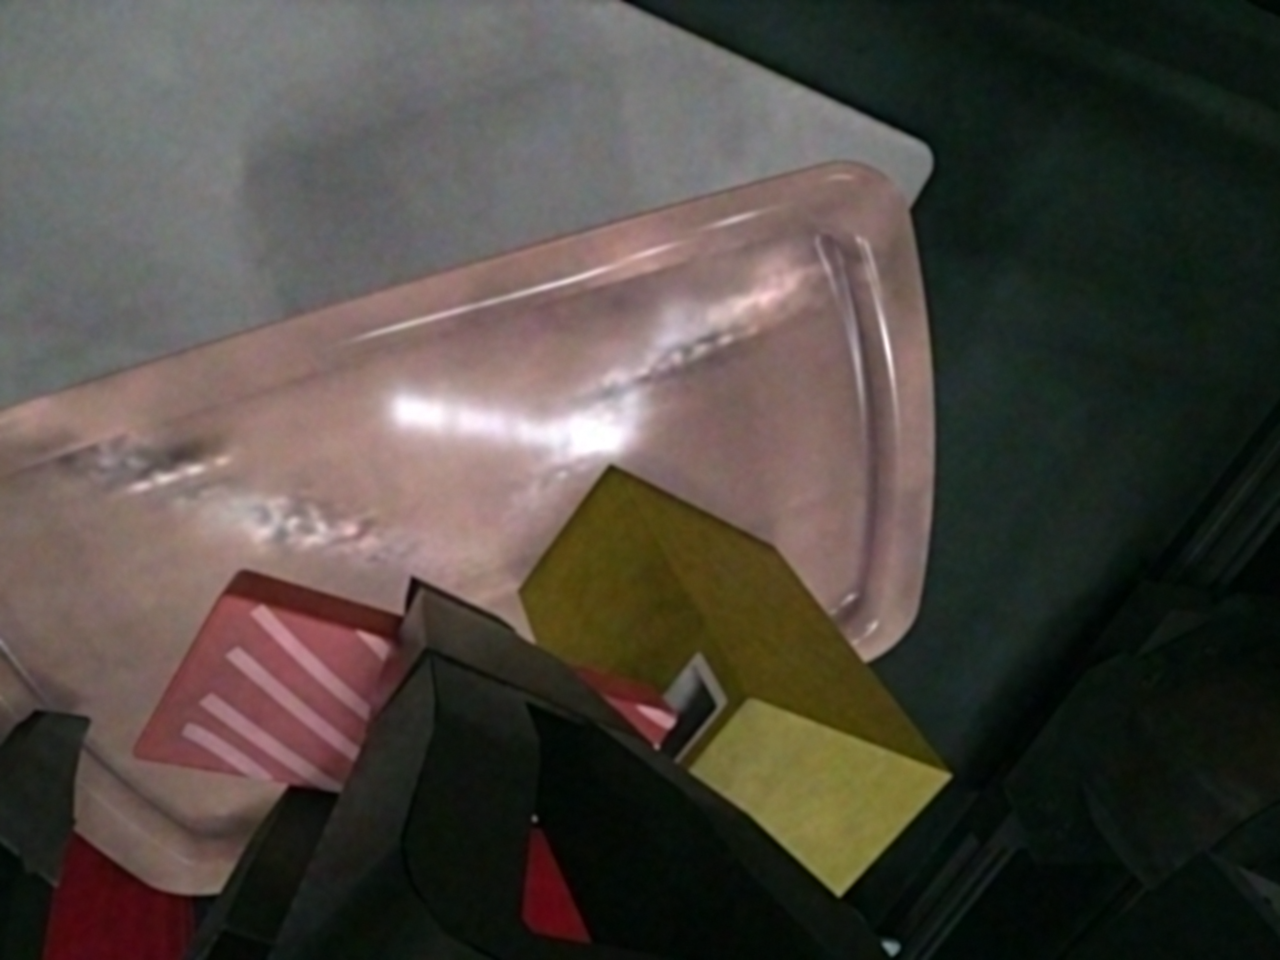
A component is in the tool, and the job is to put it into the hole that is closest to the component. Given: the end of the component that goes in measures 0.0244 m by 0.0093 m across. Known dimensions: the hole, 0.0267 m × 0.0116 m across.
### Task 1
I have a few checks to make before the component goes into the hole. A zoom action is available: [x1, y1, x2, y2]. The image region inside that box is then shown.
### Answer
[180, 260, 880, 960]
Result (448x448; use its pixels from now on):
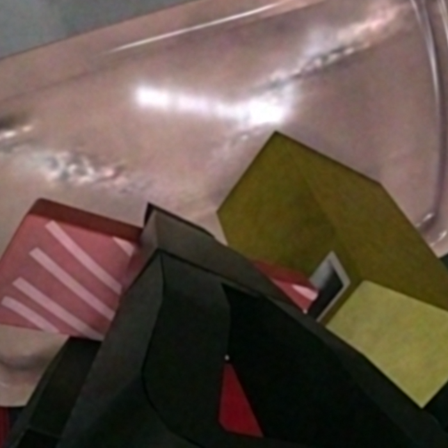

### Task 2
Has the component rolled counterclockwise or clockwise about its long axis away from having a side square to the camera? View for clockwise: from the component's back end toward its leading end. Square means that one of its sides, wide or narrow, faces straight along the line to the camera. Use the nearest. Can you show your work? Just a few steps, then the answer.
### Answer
Across its leading end, its midline runs from (265, 355) to (312, 281)
Square to the camera, that would run from (279, 365) to (297, 273)
So it's rolled about 29° clockwise
Final answer: clockwise

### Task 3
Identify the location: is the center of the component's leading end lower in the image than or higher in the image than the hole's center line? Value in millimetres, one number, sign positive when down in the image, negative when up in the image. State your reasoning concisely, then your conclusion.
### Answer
Leading end at (288, 318), hole at (308, 306)
Gap along the axis ≈ 5.6 mm
Pushed straight in, it lands at (304, 323)
Its miss has a component of 17.3 px down in the image
Scale that way ≈ 3.75 px/mm
Offset = 17.3 / 3.75 = 4.6 mm
Final answer: 4.6

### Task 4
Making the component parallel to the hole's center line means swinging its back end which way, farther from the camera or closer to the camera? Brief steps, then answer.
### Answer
Leading end at (288, 318)
50 mm back along its center line: (129, 283)
If it were straight, that would be at (120, 266)
The difference has a component of 11.6 px closer to the camera
At about 1.72 px/mm, that's 11.6 / 1.72 = 6.7 mm
Its back end leans asin(6.7 / 50) = 8° that way, so its leading end points farther from the camera
Final answer: farther

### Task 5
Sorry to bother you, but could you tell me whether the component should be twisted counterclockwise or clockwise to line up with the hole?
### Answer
Clockwise

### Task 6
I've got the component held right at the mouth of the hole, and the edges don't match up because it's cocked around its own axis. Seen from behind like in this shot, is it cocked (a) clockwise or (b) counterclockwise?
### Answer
b

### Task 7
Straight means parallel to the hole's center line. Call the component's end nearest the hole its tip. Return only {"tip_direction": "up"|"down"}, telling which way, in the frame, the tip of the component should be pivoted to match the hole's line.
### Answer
{"tip_direction": "down"}

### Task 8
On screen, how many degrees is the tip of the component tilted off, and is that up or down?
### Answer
3°, up

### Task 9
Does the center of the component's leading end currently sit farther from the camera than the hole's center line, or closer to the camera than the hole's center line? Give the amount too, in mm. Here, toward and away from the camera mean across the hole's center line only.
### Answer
closer, 0.4 mm

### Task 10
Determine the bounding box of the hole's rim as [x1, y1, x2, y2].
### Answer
[275, 257, 344, 356]

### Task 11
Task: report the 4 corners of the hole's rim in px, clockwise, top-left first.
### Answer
(329, 257), (344, 286), (287, 356), (275, 325)

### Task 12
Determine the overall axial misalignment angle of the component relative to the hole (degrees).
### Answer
8 degrees
